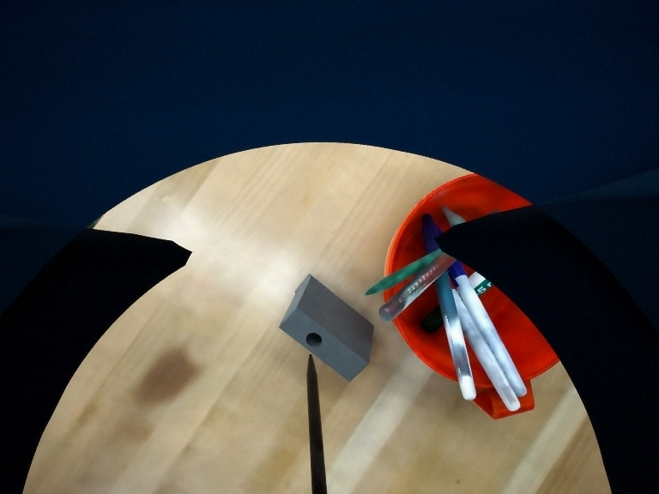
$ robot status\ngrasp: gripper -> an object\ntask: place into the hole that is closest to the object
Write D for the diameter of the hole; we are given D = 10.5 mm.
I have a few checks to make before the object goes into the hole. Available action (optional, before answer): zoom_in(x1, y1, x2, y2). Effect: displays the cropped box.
zoom_in(260, 310, 360, 410)
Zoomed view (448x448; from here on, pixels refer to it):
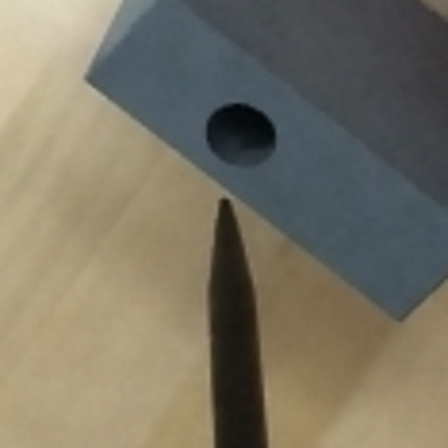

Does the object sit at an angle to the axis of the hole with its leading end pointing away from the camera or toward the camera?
Away

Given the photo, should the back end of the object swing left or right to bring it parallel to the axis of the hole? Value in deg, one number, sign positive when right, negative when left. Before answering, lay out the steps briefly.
Leading end at (225, 202)
30 mm back along its center line: (234, 342)
If it were straight, that would be at (177, 341)
The difference has a component of 54.1 px right
At about 8.28 px/mm, that's 54.1 / 8.28 = 6.5 mm
Its back end leans asin(6.5 / 30) = 13° that way, so its leading end points left
Answer: -13

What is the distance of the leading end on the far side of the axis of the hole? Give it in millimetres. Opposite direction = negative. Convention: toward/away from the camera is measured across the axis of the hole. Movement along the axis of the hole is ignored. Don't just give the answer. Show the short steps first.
Leading end at (225, 202), hole at (241, 135)
Gap along the axis ≈ 21.3 mm
Pushed straight in, it lands at (253, 119)
Its miss has a component of 19.8 px toward the camera
Scale that way ≈ 5.91 px/mm
Offset = 19.8 / 5.91 = 3.4 mm
Answer: -3.4

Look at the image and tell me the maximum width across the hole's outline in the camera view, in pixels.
73 px

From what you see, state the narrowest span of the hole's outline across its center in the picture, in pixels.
62 px

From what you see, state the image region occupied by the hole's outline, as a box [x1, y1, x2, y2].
[205, 103, 276, 166]

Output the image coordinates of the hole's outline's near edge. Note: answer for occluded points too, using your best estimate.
(251, 105)

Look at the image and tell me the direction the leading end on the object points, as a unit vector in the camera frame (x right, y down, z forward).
[-0.08, -0.35, 0.93]

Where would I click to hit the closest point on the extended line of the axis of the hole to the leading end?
(211, 219)

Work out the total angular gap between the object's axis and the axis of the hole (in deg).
13°
